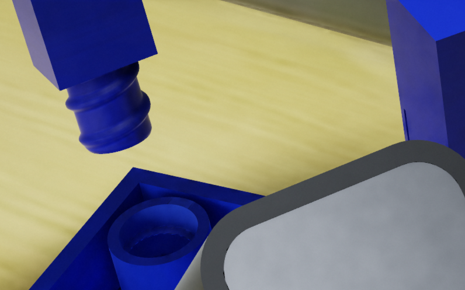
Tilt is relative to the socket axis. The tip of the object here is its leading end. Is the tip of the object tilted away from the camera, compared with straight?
No
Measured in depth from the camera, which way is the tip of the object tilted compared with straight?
Toward the camera
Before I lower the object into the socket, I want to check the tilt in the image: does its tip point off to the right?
Yes
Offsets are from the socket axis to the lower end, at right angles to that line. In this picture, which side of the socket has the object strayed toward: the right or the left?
It has strayed toward the left.
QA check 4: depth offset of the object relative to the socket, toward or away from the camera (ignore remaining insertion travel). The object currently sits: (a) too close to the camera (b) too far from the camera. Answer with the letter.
a
